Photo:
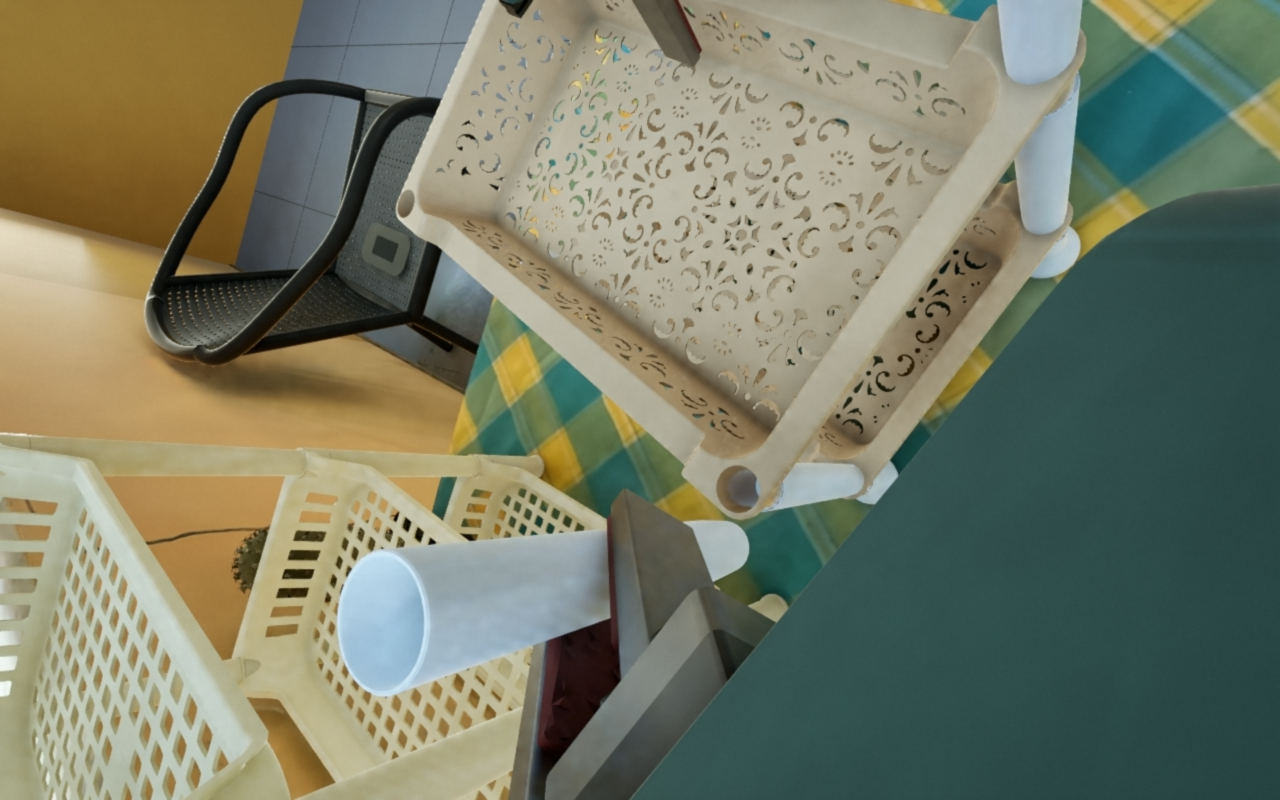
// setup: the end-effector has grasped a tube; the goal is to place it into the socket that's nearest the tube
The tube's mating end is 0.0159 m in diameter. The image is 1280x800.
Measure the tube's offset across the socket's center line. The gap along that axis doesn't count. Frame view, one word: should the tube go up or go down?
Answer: up

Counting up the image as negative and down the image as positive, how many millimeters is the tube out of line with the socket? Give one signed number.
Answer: +17 mm

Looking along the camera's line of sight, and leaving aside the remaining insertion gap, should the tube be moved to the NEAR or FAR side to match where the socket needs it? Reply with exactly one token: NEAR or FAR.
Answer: FAR

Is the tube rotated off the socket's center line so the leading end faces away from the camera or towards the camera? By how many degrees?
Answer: Away, 5°
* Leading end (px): (725, 546)
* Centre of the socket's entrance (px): (737, 489)
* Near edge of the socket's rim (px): (759, 485)
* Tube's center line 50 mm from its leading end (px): (645, 563)
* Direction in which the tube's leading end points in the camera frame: [0.50, 0.13, 0.86]
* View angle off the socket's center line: 25°
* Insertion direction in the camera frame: [0.56, 0.10, 0.82]
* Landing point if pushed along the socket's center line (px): (754, 539)
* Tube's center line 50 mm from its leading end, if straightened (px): (631, 568)
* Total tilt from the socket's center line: 5°
